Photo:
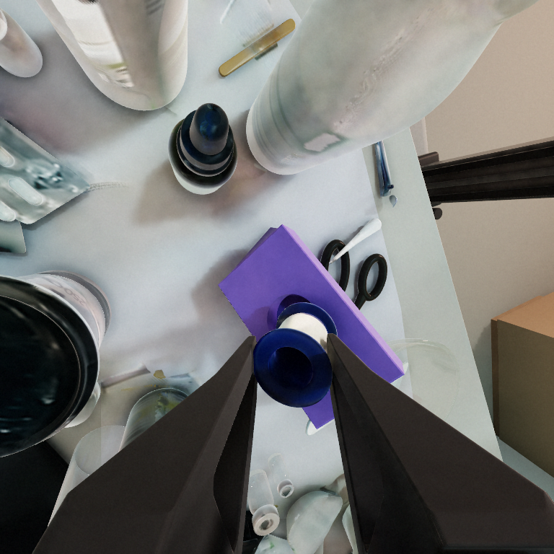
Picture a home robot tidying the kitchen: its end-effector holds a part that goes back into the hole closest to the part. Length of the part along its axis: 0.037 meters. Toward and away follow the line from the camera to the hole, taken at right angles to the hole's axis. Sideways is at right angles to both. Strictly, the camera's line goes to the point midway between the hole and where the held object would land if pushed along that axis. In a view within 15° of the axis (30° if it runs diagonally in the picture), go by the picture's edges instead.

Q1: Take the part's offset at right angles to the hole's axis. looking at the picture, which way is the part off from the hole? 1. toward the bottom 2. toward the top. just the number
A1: 1
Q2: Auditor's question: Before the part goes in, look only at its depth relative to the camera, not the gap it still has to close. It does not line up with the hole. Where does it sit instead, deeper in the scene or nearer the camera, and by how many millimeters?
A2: Nearer the camera, 8.2 mm
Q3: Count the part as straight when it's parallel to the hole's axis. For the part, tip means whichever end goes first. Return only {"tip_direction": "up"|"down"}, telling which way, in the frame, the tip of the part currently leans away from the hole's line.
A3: {"tip_direction": "up"}
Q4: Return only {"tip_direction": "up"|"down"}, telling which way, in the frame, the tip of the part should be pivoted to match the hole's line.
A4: {"tip_direction": "down"}
